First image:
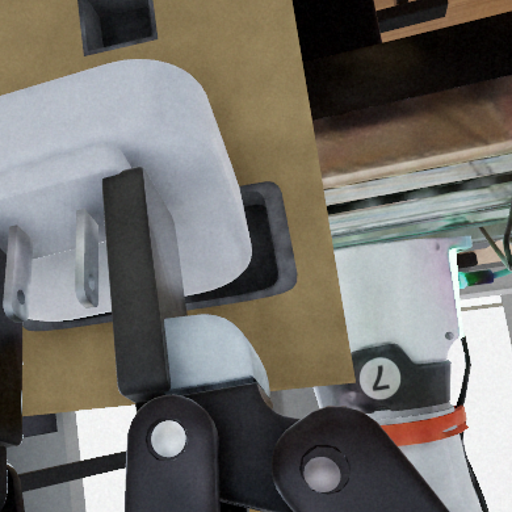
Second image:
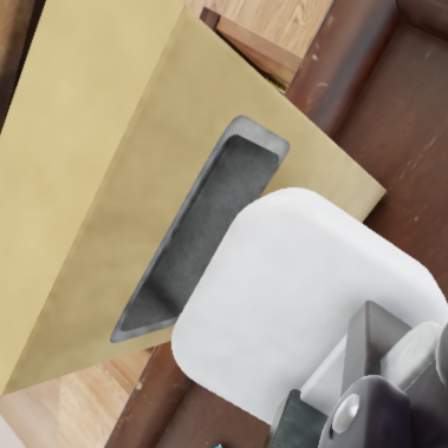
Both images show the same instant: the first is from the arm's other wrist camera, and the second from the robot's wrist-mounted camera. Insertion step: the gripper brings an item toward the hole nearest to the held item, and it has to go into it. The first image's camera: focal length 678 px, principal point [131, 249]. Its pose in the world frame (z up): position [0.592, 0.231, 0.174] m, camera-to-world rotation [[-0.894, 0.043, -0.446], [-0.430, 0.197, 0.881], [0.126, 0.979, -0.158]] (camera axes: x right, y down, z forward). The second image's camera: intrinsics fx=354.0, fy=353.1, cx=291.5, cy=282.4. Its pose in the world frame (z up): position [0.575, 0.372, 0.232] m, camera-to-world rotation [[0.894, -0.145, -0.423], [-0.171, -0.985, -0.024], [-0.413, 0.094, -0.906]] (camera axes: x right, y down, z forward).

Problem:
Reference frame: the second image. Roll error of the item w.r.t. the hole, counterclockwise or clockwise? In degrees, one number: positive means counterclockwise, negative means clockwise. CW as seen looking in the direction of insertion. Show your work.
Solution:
Across its leading end, its midline runs from [180, 323] to [255, 195]
Matched to the hole, that would run from [179, 324] to [256, 194]
So it's rolled about 2° counterclockwise
So: 2

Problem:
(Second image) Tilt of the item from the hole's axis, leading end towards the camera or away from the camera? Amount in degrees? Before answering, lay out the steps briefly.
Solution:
If it were straight, the item would be seen about 64° from end-on
It's seen about 81° from end-on
Its rear end leans 81 - 64 = 17° away from the camera, so its leading end points towards the camera
So: towards, 17°

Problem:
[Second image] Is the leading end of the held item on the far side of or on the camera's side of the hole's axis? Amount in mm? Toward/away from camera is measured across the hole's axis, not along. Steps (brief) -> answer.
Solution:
The second image: leading end at [214, 264], hole at [198, 244]
The first image: leading end at [134, 270], hole at [146, 259]
Let g be the gap along the axis, d the offset away from the second image's camera, and s the offset downward in the second image
s ≈ 0.7 mm
In the second image it looks 6.8 mm out along the axis: 0.87 g + 0.5 d = 6.8
In the first image it looks 3.6 mm across the axis (down is positive): -0.99 d - 0.11 s = 3.6
Solving: g = 10.0 mm, d = -3.7 mm
So: camera's side, 3.7 mm

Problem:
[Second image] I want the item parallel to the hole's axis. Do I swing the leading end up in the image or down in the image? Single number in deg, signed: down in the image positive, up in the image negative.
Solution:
-11

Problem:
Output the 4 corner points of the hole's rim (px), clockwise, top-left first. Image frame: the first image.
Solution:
[25, 229], [265, 188], [280, 292], [34, 325]

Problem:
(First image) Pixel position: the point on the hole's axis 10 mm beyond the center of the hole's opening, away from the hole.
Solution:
[136, 255]

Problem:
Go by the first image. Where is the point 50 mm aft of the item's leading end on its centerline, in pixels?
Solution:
[48, 159]

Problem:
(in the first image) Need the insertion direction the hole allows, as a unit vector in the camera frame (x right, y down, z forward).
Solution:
[0.25, 0.12, 0.96]

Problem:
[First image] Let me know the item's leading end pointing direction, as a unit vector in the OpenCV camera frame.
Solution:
[0.32, 0.43, 0.84]

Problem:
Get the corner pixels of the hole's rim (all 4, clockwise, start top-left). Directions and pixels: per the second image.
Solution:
[230, 129], [282, 157], [177, 318], [112, 334]

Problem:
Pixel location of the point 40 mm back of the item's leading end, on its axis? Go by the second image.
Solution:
[337, 345]

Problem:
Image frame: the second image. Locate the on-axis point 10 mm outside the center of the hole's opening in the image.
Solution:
[221, 267]

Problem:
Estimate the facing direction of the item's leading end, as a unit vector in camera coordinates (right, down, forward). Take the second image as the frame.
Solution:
[-0.83, -0.56, -0.05]

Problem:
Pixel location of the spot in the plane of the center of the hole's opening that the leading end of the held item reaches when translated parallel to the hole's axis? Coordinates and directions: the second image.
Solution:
[191, 241]

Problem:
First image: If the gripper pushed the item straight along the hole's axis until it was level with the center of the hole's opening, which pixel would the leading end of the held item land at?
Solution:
[144, 273]

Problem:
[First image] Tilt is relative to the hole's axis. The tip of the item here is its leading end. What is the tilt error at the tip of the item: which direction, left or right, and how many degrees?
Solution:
Right, 5°

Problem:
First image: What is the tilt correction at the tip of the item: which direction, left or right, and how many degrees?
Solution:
Left, 5°

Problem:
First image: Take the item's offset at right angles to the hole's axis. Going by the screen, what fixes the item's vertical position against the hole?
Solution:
Bring it higher

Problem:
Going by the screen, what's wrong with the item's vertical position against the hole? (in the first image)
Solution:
It's low
